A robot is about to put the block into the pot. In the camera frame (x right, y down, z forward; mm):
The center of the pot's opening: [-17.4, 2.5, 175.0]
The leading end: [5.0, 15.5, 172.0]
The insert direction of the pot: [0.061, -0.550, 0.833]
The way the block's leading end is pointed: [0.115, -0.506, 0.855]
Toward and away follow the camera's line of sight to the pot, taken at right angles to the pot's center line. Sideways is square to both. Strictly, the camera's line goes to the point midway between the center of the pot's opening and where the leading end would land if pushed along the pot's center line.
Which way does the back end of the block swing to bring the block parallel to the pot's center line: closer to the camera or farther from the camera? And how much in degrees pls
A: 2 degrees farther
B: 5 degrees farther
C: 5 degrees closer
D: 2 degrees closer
A

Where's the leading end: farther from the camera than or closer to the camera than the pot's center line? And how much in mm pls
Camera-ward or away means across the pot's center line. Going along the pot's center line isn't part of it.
Farther, 5.9 mm

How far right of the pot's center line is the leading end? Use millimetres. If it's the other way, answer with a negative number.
+24.1
